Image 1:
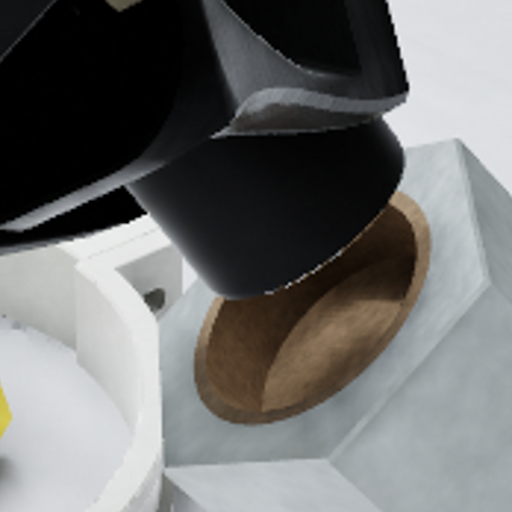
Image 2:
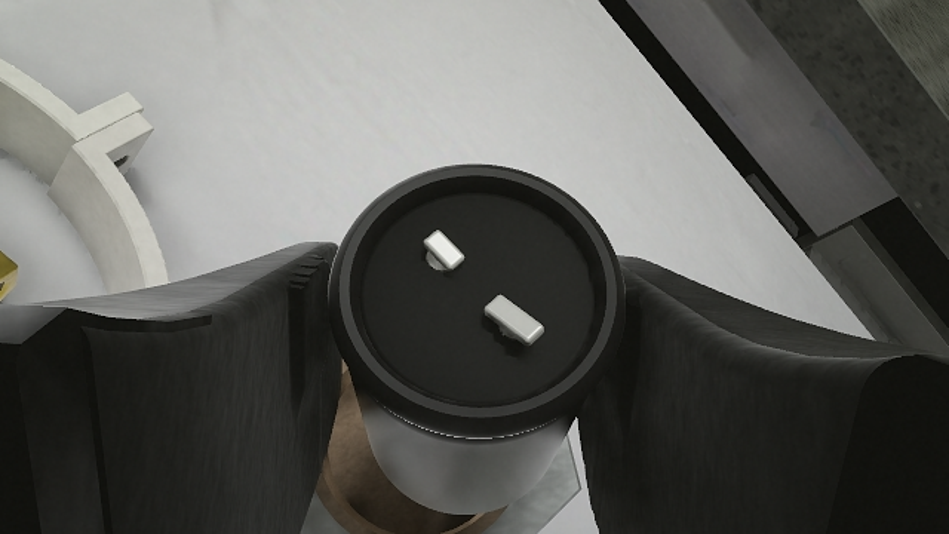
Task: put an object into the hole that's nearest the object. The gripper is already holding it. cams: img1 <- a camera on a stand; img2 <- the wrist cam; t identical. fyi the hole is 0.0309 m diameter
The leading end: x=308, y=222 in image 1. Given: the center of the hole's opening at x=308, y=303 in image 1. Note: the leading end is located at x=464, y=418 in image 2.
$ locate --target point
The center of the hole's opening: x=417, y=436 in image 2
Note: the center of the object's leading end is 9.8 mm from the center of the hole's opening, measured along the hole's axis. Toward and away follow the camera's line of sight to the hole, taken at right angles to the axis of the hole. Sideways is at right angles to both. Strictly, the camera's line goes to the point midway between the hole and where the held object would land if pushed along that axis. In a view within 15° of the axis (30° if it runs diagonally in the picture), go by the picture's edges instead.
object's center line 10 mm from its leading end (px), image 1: x=259, y=158
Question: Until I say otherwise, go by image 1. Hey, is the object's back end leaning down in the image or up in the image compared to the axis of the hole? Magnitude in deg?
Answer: 7° up
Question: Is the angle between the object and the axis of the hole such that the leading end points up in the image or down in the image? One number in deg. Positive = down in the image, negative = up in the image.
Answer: 7
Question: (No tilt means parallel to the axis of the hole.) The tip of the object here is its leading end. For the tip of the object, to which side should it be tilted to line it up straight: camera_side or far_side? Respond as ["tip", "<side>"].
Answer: ["tip", "far_side"]
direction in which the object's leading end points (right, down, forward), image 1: [0.60, 0.71, 0.37]
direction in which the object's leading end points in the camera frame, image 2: [-0.04, 0.46, 0.89]
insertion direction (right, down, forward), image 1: [0.66, 0.56, 0.50]
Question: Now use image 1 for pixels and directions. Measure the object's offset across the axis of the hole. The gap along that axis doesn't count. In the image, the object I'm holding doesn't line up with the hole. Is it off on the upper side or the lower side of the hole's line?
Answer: upper
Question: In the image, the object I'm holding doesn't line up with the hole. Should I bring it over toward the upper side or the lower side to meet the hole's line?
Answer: lower
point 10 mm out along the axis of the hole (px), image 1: x=257, y=254
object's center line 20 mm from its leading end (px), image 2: x=469, y=370
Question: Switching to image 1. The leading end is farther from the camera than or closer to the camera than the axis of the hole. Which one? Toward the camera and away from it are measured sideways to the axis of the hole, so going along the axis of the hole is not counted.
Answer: closer
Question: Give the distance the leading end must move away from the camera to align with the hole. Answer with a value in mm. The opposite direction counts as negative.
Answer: 2.5
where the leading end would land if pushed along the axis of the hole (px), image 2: x=462, y=423
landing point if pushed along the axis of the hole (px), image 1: x=357, y=271
